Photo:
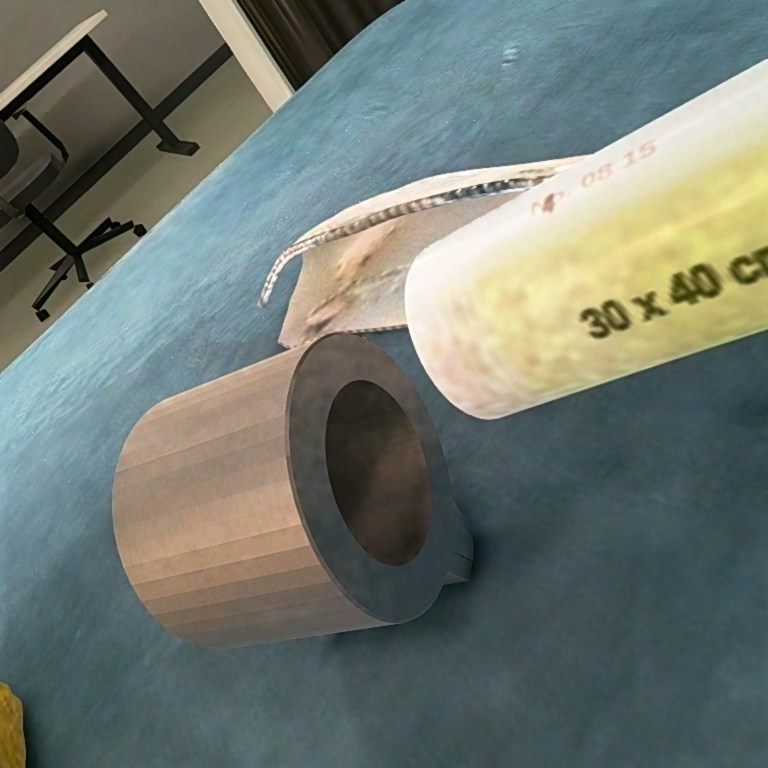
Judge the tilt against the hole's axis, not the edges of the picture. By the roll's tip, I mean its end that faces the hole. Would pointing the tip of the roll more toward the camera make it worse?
No
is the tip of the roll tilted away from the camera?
yes
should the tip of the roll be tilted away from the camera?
no
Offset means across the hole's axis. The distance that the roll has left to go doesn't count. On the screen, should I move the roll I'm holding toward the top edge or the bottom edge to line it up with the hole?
bottom
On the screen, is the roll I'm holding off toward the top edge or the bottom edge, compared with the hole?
top
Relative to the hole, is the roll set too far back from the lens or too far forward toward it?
Too far forward toward the lens, 1.8 mm.
